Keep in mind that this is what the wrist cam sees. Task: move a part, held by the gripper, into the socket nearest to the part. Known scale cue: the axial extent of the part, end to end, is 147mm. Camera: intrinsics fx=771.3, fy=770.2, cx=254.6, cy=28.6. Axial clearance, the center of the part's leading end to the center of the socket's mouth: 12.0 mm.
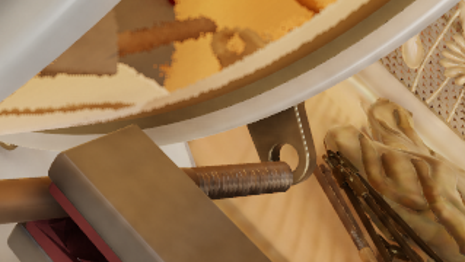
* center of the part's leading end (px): (283, 176)
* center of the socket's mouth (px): (284, 158)
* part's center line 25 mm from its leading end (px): (191, 184)
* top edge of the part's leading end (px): (281, 160)
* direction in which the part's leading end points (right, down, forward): [0.70, 0.08, 0.71]
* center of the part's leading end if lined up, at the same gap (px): (257, 164)
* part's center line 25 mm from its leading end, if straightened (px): (218, 194)
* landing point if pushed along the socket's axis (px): (309, 169)
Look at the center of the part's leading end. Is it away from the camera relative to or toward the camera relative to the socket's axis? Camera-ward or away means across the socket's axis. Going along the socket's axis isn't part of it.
toward
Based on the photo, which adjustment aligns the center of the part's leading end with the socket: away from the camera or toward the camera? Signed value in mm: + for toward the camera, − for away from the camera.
-5.4
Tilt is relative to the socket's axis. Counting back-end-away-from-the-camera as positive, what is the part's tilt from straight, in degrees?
13 degrees
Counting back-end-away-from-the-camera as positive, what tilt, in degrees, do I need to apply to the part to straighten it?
-13 degrees
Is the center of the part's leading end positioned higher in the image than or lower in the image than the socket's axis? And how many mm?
3.5 mm lower
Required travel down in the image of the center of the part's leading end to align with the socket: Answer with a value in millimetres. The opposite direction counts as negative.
-3.5
